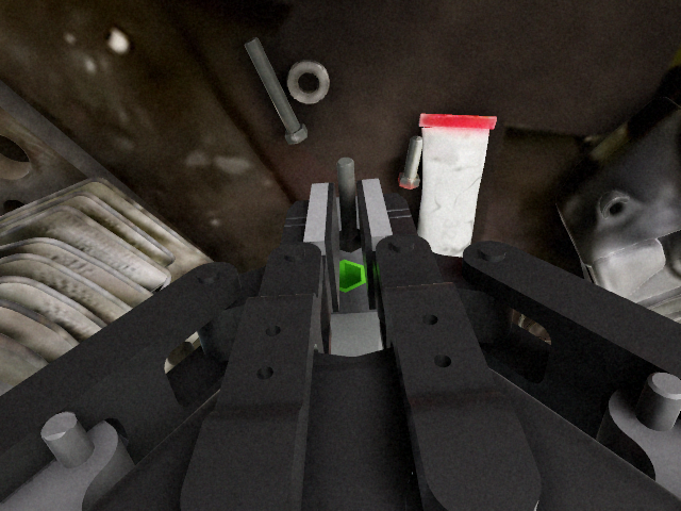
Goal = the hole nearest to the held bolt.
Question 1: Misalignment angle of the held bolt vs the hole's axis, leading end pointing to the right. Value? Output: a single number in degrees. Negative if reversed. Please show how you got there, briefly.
Leading end at [350, 245]
20 mm back along its center line: [346, 191]
If it were straight, that would be at [347, 195]
The difference has a component of 1.2 px to the left
At about 3.37 px/mm, that's 1.2 / 3.37 = 0.4 mm
Its back end leans asin(0.4 / 20) = 1° that way, so its leading end points to the right
=> 1
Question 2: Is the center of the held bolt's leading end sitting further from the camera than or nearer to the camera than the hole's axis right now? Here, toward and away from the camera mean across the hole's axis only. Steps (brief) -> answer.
Leading end at [350, 245], hole at [345, 275]
Gap along the axis ≈ 17.8 mm
Pushed straight in, it lands at [352, 282]
Its miss has a component of 7.9 px nearer to the camera
Scale that way ≈ 2.05 px/mm
Offset = 7.9 / 2.05 = 3.9 mm
=> nearer
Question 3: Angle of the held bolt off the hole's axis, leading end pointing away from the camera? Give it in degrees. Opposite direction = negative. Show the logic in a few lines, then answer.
Leading end at [350, 245]
20 mm back along its center line: [346, 191]
If it were straight, that would be at [347, 195]
The difference has a component of 4.2 px further from the camera
At about 1.99 px/mm, that's 4.2 / 1.99 = 2.1 mm
Its back end leans asin(2.1 / 20) = 6° that way, so its leading end points nearer to the camera
=> -6
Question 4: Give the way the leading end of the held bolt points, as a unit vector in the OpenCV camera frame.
[0.07, 0.79, 0.61]
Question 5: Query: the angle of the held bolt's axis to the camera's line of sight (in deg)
54 deg
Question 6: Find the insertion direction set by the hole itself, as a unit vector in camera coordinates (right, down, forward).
[0.05, 0.72, 0.69]
